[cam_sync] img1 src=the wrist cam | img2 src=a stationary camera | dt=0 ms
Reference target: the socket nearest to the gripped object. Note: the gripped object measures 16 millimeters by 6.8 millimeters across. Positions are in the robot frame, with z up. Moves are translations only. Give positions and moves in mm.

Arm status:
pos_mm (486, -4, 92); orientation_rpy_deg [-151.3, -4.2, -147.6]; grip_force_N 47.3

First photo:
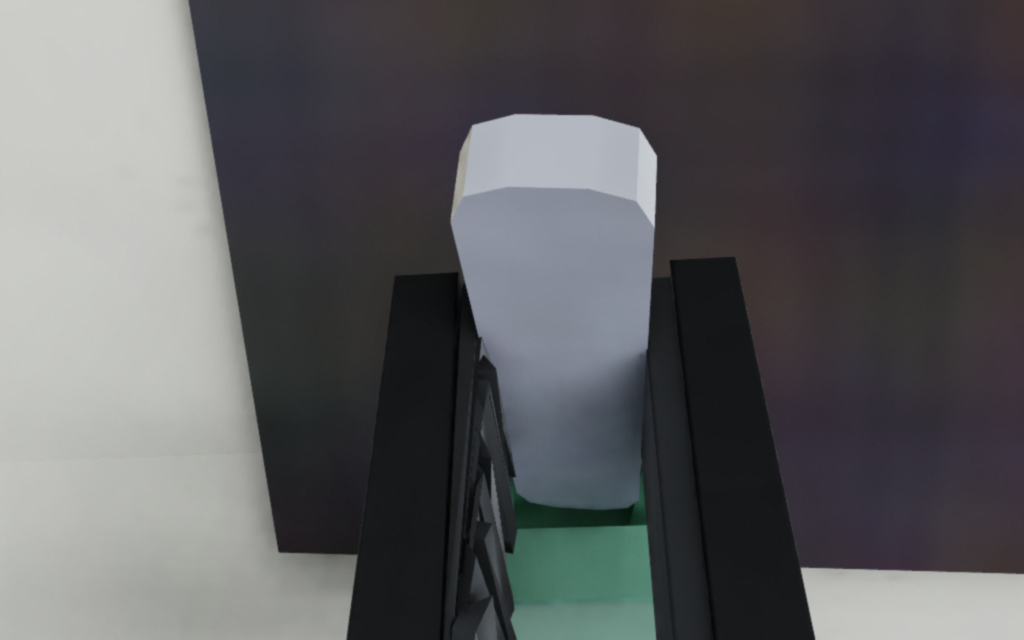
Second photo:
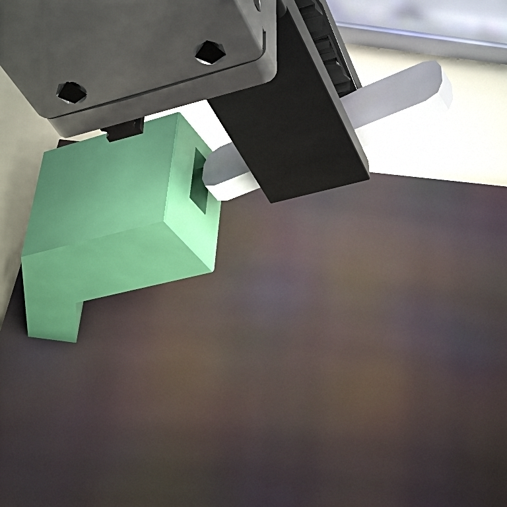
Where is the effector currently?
(486, -4, 92)
